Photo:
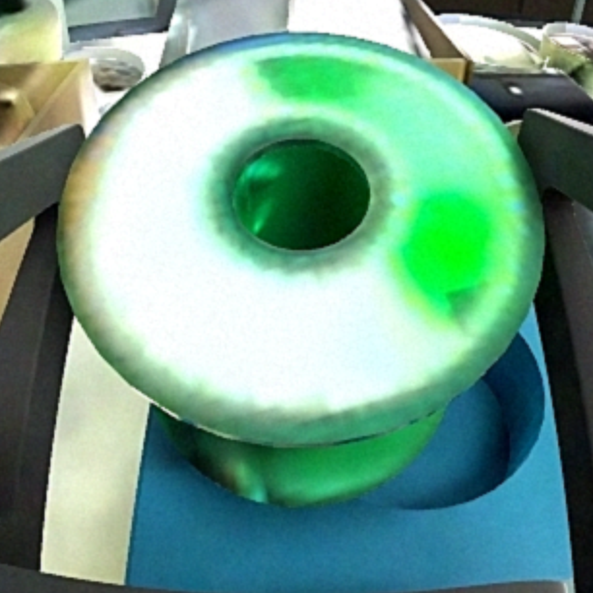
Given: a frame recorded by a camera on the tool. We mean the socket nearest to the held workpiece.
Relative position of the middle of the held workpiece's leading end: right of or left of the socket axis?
left

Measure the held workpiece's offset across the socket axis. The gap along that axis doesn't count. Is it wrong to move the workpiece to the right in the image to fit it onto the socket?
No

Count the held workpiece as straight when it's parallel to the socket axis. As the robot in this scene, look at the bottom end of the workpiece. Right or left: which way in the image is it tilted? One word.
left

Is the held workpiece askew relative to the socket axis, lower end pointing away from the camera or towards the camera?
away

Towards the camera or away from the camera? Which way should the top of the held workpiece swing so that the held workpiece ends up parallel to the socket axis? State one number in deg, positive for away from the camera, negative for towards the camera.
+16

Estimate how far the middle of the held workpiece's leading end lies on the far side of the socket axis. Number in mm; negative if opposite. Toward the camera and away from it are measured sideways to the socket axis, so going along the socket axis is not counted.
-7.2

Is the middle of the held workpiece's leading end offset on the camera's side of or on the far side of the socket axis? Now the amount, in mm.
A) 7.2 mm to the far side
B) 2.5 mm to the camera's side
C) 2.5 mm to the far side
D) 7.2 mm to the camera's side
D

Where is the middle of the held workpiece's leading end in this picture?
[299, 353]

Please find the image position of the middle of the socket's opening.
[410, 377]

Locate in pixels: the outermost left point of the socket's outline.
[271, 354]

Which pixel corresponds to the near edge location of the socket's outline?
[396, 509]

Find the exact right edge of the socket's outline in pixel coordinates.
[544, 393]

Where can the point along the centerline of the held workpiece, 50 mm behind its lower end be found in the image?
[300, 260]

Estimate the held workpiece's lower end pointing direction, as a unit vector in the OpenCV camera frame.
[-0.03, 0.54, 0.84]

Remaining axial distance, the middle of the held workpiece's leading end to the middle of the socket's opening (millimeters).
13.0 mm

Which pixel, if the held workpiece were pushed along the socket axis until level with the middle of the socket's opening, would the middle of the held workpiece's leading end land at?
[299, 380]

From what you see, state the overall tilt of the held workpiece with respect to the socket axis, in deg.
16°
